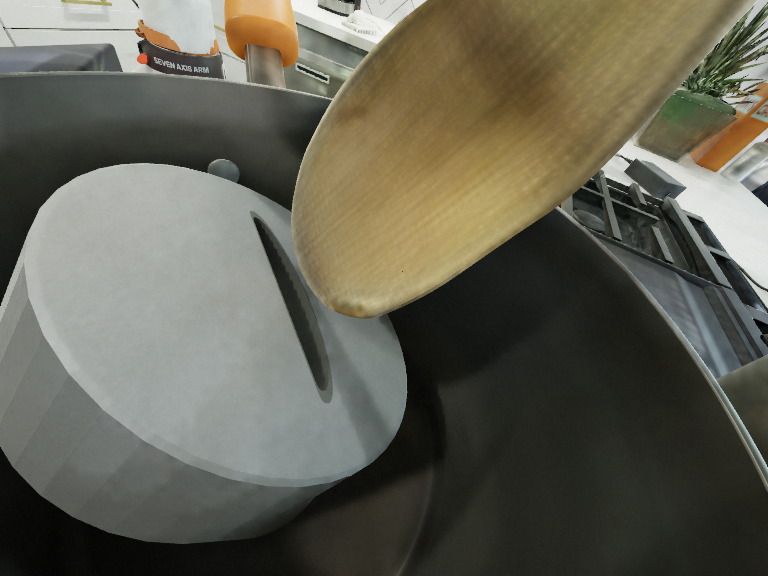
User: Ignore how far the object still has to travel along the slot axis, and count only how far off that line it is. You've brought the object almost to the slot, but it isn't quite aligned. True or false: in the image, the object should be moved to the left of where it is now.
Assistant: False
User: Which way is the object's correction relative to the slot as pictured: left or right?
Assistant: Right
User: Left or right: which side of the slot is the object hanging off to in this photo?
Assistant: left
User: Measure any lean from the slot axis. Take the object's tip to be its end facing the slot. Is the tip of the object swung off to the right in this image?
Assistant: No.
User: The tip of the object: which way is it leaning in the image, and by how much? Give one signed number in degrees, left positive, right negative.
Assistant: 4°
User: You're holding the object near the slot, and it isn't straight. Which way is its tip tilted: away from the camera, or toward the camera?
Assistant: away
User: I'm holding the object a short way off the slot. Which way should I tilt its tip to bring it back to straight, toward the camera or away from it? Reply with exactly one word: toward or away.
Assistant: toward
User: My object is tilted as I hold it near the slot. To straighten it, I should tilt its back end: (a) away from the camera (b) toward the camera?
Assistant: a
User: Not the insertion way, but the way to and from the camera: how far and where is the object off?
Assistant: 7.1 mm too far from the camera
